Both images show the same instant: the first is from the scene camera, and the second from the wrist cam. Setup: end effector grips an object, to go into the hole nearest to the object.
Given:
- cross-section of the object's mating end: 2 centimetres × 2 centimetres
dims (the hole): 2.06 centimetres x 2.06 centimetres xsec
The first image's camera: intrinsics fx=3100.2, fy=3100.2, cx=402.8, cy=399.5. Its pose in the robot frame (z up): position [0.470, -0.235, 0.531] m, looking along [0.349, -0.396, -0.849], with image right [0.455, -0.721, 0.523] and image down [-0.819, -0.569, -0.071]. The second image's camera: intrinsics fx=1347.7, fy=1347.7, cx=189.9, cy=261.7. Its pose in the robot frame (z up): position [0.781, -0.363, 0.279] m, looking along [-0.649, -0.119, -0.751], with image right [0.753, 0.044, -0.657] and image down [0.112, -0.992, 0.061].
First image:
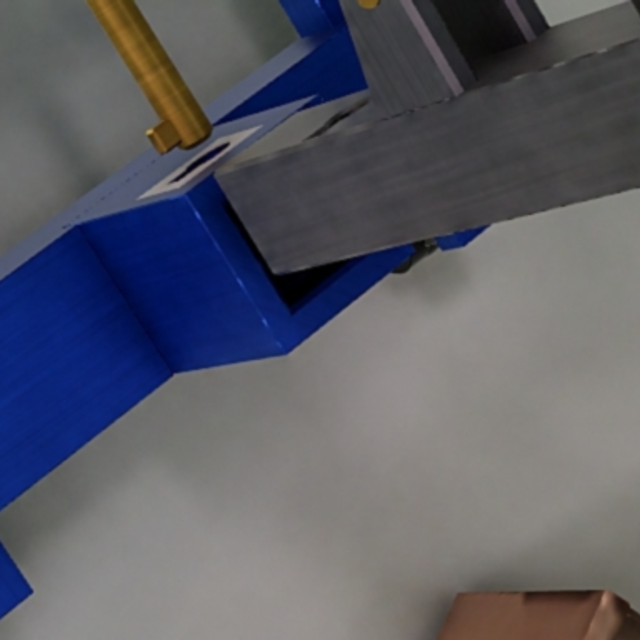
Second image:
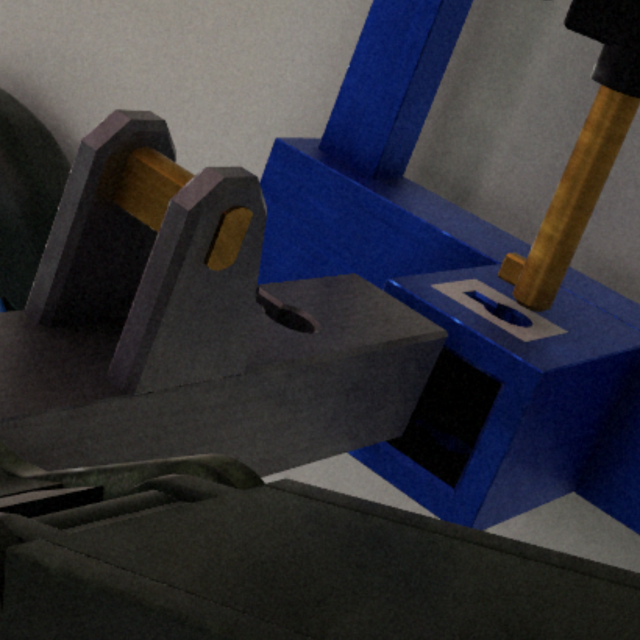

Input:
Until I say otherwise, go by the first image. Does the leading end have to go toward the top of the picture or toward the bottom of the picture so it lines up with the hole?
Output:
Down
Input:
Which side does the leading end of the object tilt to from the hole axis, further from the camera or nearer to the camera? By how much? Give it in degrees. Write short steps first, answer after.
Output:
If it were straight, the object would be seen about 30° from end-on
It's seen about 31° from end-on
Its back end leans 31 - 30 = 1° further from the camera, so its leading end points nearer to the camera
Answer: 1° nearer
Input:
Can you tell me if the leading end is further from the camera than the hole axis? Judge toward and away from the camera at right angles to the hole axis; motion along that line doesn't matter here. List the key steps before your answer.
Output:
The first image: leading end at (285, 194), hole at (303, 223)
The second image: leading end at (378, 354), hole at (425, 406)
Let g be the gap along the axis, d the offset away from the first image's camera, and s the offset downward in the first image
s ≈ -5.4 mm
In the first image it looks -1.7 mm out along the axis: 0.51 g + 0.86 d + 0.01 s = -1.7
In the second image it looks 5.0 mm out along the axis: 0.54 g - 0.36 d + 0.76 s = 5.0
Solving: g = 11.2 mm, d = -8.5 mm
Answer: No
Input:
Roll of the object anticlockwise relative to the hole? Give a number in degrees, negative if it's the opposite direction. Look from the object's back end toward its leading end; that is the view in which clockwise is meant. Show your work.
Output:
Across its leading end, its midline runs from (253, 141) to (316, 246)
Matched to the hole, that would run from (252, 142) to (317, 245)
So it's rolled about 1° clockwise
Answer: -1
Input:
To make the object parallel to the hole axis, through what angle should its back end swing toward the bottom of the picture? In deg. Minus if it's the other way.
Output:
1
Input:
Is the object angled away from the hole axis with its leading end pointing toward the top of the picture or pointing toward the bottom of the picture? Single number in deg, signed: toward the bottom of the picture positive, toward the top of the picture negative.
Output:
1
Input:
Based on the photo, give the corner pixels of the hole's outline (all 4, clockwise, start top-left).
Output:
(224, 204), (314, 136), (379, 242), (291, 311)
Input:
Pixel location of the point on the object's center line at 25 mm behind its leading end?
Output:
(364, 171)
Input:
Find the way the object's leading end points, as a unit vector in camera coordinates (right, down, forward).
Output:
[-0.53, 0.09, 0.85]
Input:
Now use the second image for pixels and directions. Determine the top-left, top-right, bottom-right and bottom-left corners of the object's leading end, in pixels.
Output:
(354, 270), (452, 332), (402, 439), (310, 374)
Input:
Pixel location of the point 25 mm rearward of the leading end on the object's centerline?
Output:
(287, 372)
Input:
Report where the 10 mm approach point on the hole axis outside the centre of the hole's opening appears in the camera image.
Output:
(393, 414)
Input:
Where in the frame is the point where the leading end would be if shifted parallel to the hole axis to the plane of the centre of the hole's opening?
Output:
(414, 346)
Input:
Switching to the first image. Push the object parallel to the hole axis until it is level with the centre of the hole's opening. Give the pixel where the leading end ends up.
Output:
(252, 202)
